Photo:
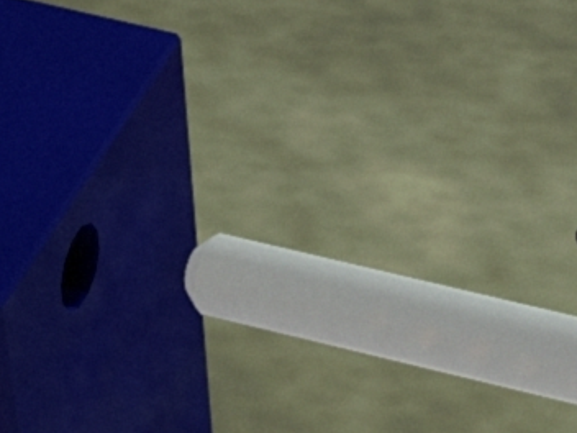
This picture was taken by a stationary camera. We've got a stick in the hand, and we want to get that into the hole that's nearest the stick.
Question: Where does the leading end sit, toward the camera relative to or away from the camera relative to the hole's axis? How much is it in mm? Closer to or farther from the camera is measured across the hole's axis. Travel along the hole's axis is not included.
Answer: toward, 1 mm
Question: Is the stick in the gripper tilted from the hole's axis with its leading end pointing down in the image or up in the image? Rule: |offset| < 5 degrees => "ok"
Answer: ok
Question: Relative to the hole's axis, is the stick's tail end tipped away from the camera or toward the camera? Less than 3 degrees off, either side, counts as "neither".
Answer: neither
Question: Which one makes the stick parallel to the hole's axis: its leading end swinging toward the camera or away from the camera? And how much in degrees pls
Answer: toward, 1 degree
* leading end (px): (194,269)
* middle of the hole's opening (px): (80,267)
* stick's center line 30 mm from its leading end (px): (527,348)
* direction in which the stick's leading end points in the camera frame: [-0.94, -0.24, 0.26]
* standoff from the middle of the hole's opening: 10 mm
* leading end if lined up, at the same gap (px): (191,294)
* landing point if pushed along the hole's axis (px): (83,242)
